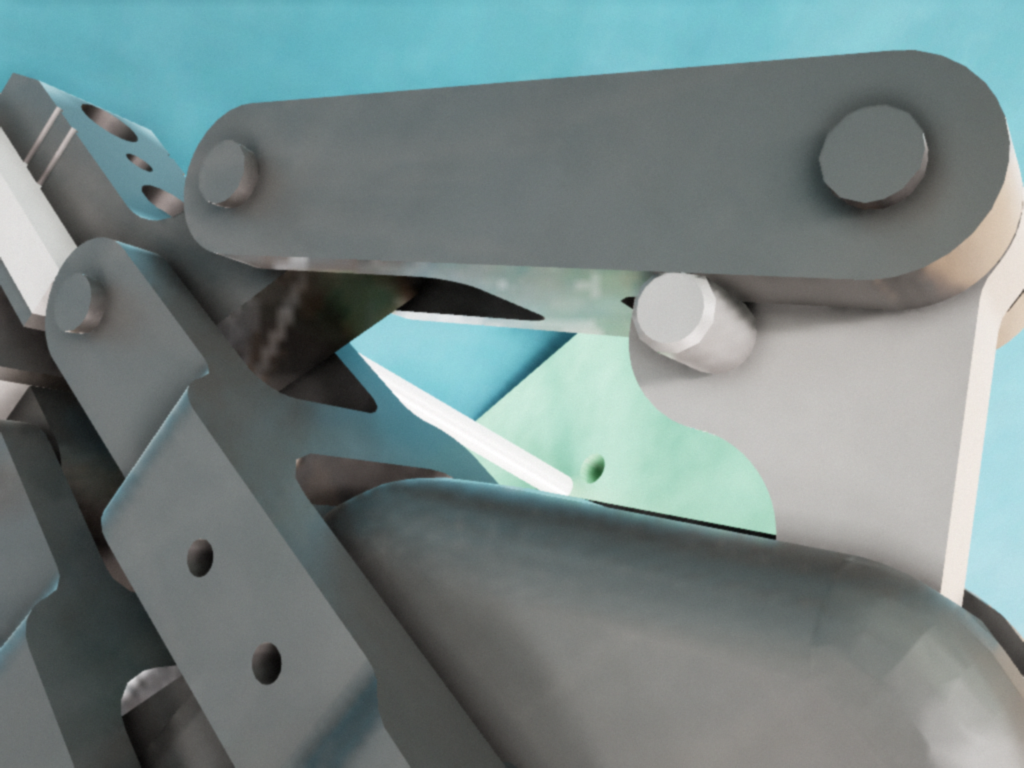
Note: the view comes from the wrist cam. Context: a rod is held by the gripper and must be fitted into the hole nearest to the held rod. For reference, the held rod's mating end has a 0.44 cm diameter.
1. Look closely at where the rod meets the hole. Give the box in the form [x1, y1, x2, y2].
[410, 380, 620, 590]
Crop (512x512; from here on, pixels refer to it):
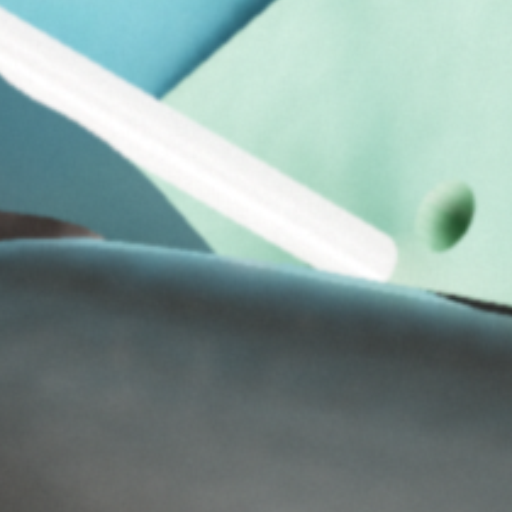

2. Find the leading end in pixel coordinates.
[379, 267]

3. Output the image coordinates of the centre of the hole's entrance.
[444, 215]

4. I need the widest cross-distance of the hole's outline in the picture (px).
78 px

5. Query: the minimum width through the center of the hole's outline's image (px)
53 px

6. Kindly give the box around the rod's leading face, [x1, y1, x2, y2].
[357, 239, 401, 296]

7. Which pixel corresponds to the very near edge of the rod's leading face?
[395, 276]

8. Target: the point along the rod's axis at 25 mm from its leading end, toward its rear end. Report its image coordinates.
[99, 104]

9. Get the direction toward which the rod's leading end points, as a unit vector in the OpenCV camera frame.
[0.74, 0.47, 0.48]

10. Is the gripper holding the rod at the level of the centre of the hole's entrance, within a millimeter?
Yes

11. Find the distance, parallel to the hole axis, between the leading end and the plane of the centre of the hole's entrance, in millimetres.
0.3 mm

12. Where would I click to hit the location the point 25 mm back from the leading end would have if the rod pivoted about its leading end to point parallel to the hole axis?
[113, 132]

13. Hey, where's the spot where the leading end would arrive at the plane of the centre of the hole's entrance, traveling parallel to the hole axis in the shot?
[382, 269]

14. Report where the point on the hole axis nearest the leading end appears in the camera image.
[441, 214]

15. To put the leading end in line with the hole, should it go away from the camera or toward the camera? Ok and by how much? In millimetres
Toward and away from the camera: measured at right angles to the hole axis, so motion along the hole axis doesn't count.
Toward, 3.1 mm

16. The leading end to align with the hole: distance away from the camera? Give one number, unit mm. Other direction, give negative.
-3.1

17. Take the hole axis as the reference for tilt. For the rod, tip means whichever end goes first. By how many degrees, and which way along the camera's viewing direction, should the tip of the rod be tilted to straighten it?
7° away from the camera

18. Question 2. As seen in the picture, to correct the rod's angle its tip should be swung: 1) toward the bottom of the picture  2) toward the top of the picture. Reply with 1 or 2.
2

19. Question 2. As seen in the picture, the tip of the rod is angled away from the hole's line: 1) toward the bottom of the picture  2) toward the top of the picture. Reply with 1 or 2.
1
